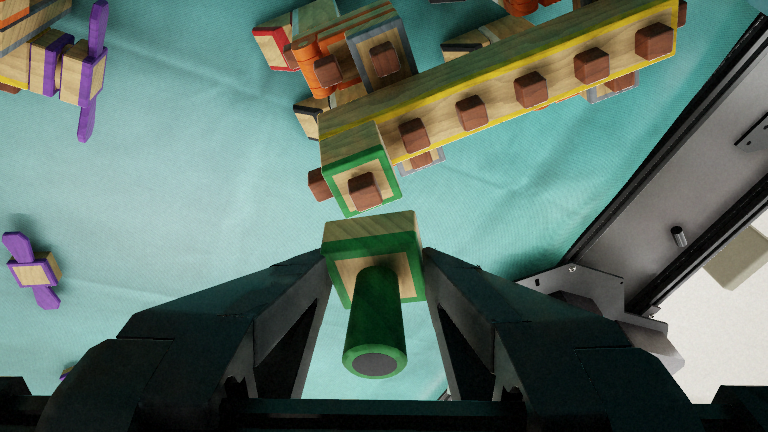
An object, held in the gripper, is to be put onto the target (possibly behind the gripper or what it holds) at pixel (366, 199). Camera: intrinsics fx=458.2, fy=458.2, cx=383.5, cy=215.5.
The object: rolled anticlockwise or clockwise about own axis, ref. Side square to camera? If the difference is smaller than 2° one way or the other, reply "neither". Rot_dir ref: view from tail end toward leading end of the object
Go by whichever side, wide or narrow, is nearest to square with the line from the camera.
Anticlockwise

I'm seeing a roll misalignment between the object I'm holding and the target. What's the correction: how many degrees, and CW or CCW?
8° CCW

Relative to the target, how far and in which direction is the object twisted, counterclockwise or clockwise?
It's twisted 8° clockwise.

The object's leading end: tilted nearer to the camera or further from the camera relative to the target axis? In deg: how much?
Nearer, 4°

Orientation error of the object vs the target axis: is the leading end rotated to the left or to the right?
Right

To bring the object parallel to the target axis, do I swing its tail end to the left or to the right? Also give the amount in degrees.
Right, 10°

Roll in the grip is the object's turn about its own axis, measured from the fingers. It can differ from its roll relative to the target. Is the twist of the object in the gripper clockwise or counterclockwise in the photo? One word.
counterclockwise

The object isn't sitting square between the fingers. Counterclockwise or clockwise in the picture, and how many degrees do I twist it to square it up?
Clockwise, 12°

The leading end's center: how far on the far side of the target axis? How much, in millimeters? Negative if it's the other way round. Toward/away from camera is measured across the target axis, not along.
-15.2

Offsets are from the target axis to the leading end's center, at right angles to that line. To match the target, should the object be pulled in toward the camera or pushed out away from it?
Pushed out

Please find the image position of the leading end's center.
[378, 245]

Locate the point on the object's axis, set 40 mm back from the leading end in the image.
[375, 343]

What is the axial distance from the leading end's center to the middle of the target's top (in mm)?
50.0 mm

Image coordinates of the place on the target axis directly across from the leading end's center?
[382, 274]

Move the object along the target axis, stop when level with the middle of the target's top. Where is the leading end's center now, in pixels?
[362, 172]
